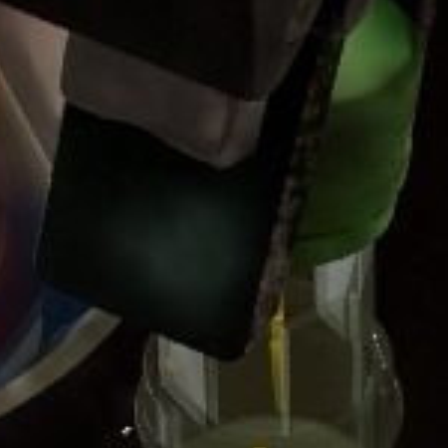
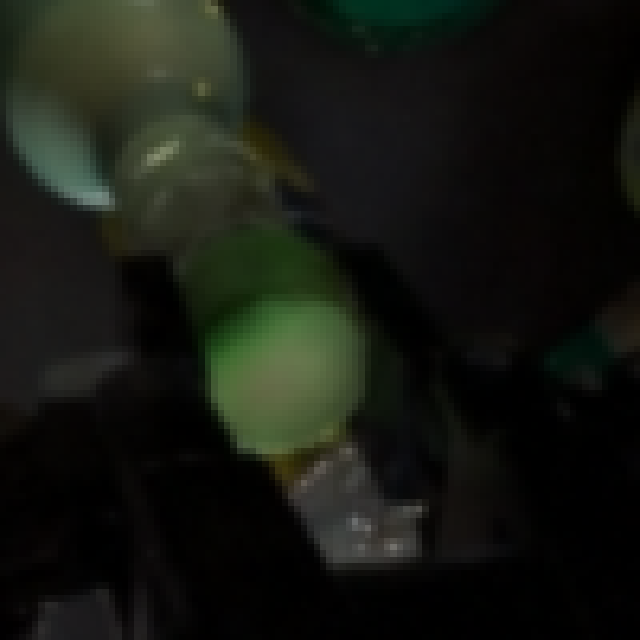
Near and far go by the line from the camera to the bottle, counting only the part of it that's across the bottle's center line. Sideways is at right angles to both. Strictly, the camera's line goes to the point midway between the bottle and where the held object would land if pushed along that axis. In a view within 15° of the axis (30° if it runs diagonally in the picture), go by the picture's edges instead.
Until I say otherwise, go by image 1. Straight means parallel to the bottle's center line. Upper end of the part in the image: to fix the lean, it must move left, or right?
left
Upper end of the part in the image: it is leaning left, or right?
right
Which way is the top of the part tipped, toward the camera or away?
away
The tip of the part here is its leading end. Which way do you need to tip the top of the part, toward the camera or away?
toward
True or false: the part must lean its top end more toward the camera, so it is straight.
True
